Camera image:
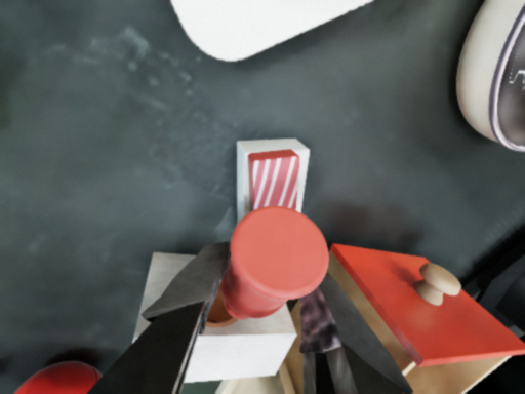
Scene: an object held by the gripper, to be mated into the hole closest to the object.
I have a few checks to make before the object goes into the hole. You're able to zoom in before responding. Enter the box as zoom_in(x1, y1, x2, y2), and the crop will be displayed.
zoom_in(110, 114, 390, 394)
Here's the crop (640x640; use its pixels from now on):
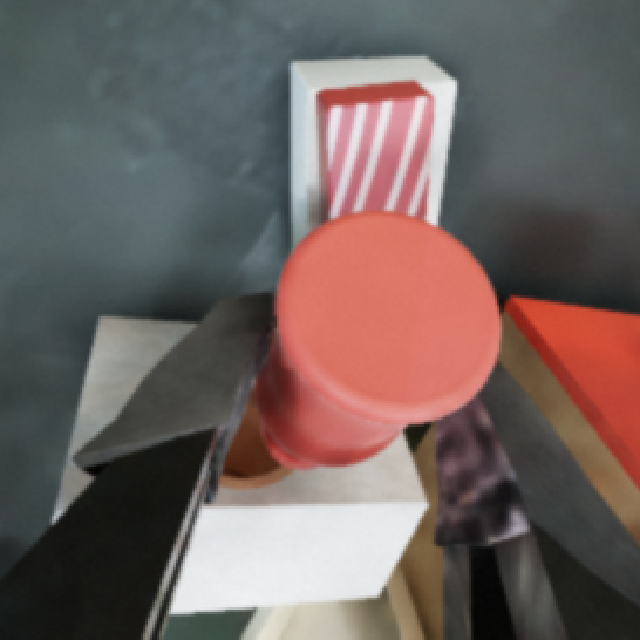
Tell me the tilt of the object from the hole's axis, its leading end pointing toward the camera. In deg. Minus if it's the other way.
-28
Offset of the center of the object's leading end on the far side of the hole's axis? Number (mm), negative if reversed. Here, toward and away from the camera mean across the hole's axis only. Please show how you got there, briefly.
Leading end at [303, 424], hole at [241, 425]
Gap along the axis ≈ 14.1 mm
Pushed straight in, it lands at [288, 463]
Its miss has a component of 21.3 px toward the camera
Scale that way ≈ 3.36 px/mm
Offset = 21.3 / 3.36 = 6.3 mm
Final answer: -6.3
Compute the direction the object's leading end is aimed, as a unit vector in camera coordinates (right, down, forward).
[-0.24, 0.55, 0.80]
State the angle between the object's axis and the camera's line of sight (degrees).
16 degrees
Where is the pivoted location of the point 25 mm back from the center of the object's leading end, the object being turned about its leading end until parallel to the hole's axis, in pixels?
[331, 346]
